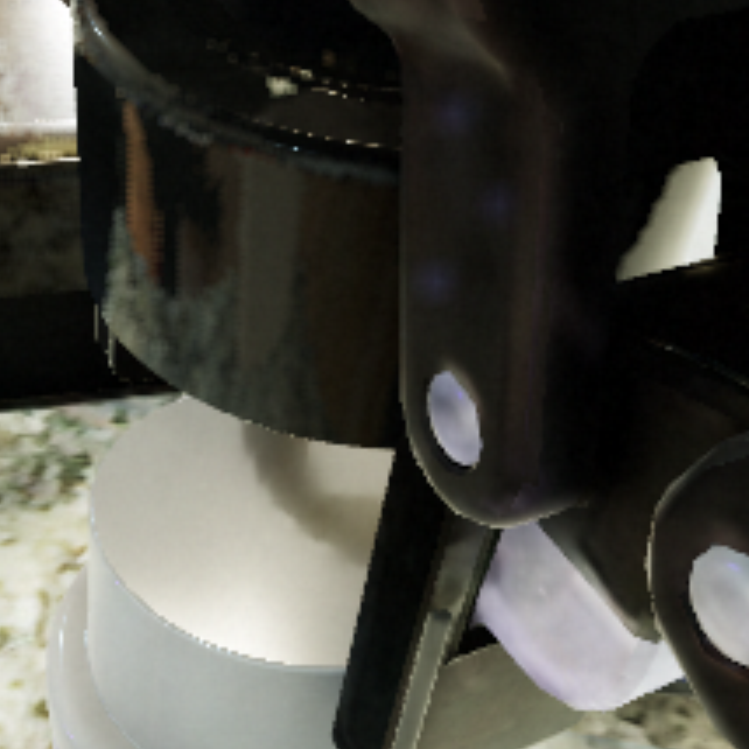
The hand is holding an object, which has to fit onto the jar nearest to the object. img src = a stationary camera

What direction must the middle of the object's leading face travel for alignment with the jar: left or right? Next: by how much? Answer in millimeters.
Left, 2 mm
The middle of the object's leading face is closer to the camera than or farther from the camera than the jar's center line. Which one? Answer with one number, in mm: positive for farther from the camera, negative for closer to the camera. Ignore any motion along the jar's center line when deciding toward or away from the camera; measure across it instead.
1
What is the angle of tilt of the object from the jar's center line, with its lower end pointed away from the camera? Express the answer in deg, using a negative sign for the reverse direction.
6
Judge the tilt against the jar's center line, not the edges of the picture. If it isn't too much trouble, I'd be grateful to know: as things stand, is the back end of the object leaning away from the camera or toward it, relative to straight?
Toward
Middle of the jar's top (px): [302, 506]
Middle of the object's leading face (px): [371, 247]
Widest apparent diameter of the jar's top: 430 px
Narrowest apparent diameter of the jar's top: 286 px
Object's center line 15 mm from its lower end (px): [396, 70]
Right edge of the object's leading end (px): [667, 282]
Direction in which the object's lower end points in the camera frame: [-0.01, 0.71, 0.71]
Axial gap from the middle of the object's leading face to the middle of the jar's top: 27 mm
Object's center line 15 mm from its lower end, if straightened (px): [402, 61]
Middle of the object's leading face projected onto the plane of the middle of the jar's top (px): [329, 506]
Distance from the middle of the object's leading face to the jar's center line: 2 mm
